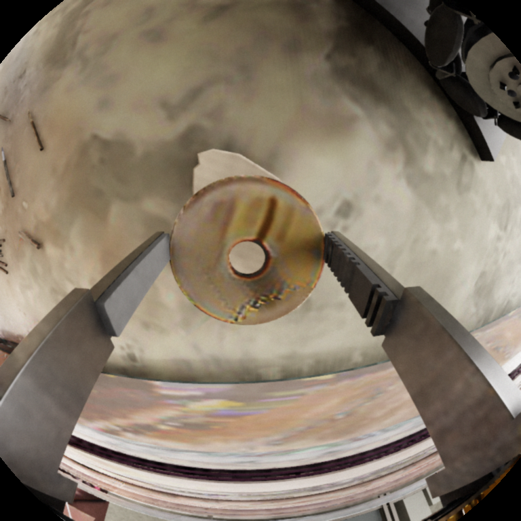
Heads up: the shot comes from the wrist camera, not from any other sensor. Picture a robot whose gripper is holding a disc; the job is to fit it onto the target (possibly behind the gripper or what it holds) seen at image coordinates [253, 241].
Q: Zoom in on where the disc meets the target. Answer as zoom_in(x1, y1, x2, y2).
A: zoom_in(150, 70, 460, 380)
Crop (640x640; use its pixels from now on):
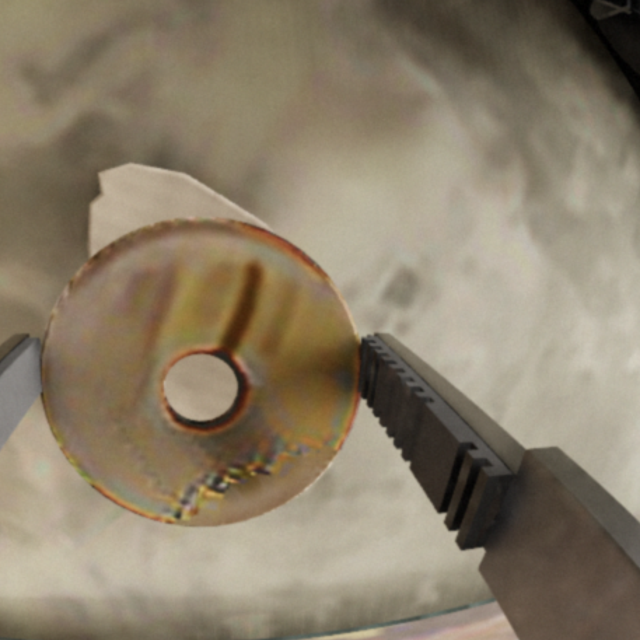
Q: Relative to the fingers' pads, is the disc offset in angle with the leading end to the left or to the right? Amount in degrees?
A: Hard to tell from this view: probably between 6 deg left and 29 deg right. A closer look or another angle would help.
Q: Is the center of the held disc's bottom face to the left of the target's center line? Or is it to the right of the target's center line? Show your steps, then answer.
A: Leading end at [200, 387], target at [213, 353]
Gap along the axis ≈ 60.6 mm
Pushed straight on, it lands at [204, 330]
Its miss has a component of 8.8 px to the left
Scale that way ≈ 2.94 px/mm
Offset = 8.8 / 2.94 = 3.0 mm
So: Left
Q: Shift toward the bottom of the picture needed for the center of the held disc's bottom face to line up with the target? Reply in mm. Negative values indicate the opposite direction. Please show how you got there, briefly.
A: Leading end at [200, 387], target at [213, 353]
Gap along the axis ≈ 60.6 mm
Pushed straight on, it lands at [204, 330]
Its miss has a component of 23.1 px toward the top of the picture
Scale that way ≈ 2.86 px/mm
Offset = 23.1 / 2.86 = 8.1 mm
So: 8.1
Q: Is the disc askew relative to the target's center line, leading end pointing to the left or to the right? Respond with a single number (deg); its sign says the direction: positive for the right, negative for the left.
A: -1
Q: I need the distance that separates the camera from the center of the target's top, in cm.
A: 15.9 cm
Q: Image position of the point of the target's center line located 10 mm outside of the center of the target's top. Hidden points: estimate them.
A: [213, 361]
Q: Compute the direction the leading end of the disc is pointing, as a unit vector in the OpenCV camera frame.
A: [-0.05, -0.33, 0.94]
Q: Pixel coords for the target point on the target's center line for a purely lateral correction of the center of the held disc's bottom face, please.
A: [215, 421]
